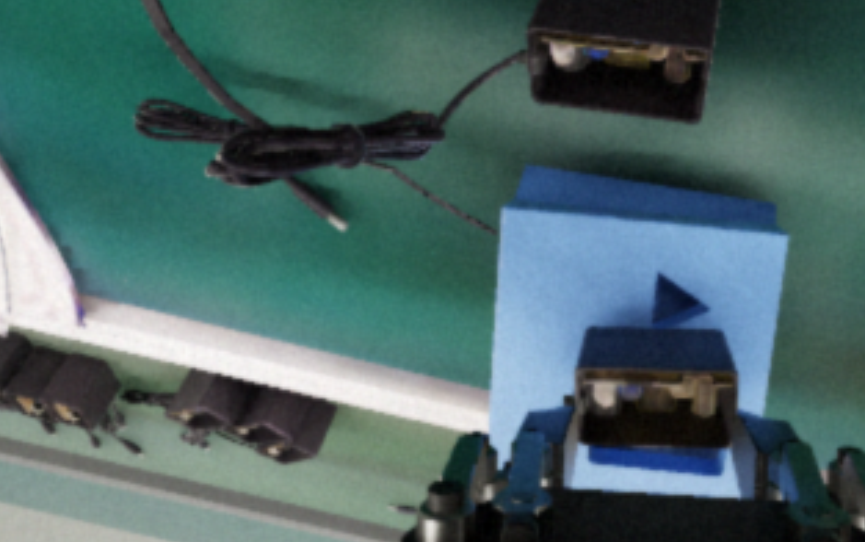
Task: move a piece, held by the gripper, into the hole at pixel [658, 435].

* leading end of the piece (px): (653, 361)
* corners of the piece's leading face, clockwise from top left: (584, 325), (725, 328), (722, 397), (584, 393)
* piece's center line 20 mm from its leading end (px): (654, 383)
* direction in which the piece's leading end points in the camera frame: [0.05, -0.23, 0.97]
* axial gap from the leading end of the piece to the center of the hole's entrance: 4.1 mm
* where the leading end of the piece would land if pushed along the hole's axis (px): (653, 357)
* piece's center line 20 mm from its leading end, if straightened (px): (655, 381)

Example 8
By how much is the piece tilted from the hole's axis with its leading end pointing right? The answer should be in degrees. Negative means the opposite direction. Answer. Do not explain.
0.5

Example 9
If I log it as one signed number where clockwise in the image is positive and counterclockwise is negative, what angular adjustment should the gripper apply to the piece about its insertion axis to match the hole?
4.6°

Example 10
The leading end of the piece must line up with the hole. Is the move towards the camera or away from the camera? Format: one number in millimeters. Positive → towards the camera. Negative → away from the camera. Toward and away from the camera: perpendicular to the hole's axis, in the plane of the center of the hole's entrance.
-30.2
